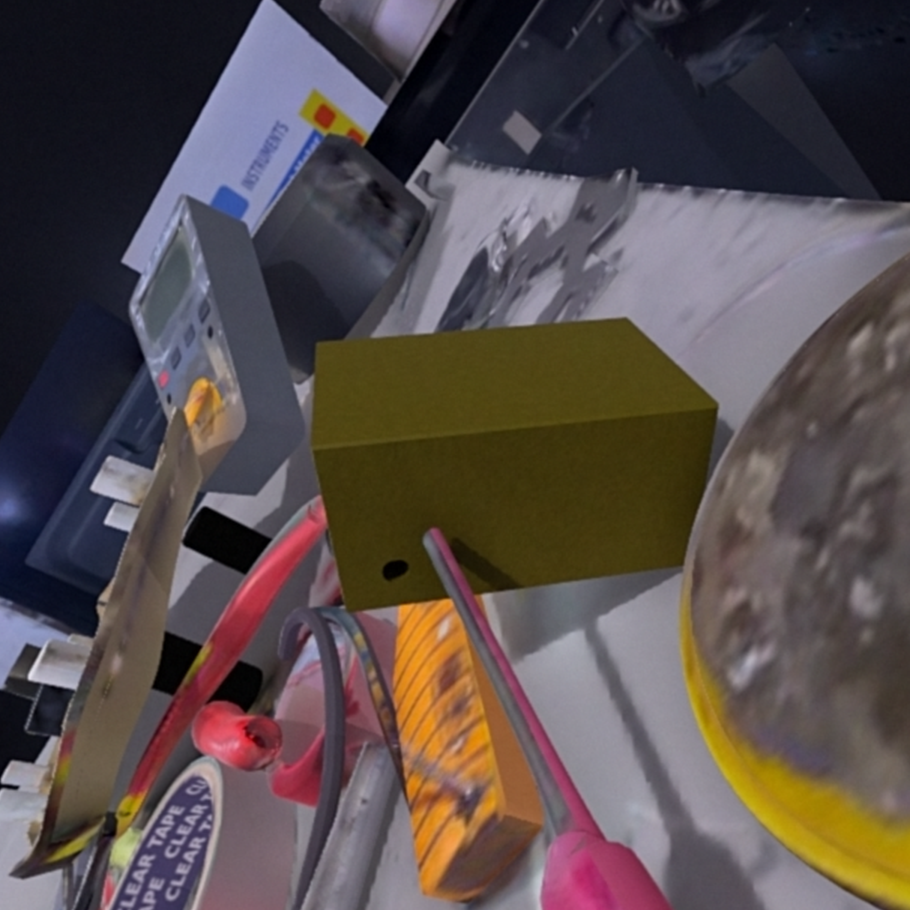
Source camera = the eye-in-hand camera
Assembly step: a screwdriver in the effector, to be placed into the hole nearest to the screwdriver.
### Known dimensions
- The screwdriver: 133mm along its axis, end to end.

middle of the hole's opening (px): (396, 571)
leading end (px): (431, 536)
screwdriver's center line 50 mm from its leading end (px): (568, 785)
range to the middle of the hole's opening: 12.9 cm
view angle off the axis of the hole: 36 deg
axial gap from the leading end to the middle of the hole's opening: 1.7 mm
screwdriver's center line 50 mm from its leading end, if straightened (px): (477, 768)
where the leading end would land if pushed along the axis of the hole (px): (430, 531)

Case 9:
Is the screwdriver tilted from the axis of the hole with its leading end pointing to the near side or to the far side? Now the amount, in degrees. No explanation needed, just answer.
near side, 13 deg

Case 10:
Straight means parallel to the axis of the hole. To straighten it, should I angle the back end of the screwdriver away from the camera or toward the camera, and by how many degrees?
Toward the camera, 13 degrees

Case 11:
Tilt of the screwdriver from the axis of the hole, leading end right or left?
left

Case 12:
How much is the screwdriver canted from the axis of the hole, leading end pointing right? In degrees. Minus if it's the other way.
-14

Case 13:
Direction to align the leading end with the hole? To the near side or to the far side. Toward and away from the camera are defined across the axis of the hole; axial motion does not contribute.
far side
